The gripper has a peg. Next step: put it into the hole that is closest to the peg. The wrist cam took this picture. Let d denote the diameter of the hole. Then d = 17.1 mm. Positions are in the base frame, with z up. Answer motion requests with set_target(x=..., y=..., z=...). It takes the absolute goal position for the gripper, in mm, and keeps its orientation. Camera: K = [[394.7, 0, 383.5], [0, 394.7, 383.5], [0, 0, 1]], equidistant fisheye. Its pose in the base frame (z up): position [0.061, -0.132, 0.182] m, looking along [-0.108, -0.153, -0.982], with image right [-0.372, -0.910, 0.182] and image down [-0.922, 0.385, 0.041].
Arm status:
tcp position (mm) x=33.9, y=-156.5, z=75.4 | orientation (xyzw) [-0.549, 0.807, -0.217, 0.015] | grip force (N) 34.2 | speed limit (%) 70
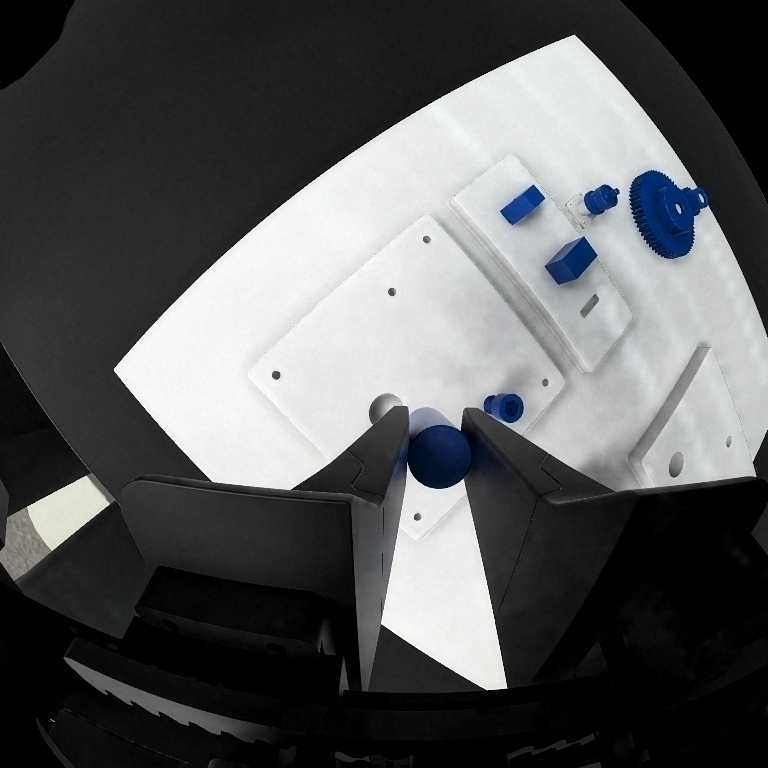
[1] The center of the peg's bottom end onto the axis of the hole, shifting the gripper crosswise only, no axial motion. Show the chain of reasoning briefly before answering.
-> Now at x=33.9, y=-156.5, z=75.4
Move by x=5.3, y=6.2, z=0.0
x: 33.9 + 5.3 = 39.2
y: -156.5 + 6.2 = -150.3
z: 75.4 + 0.0 = 75.4
Answer: set_target(x=39.2, y=-150.3, z=75.4)

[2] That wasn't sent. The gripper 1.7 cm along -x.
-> set_target(x=16.9, y=-156.5, z=75.4)
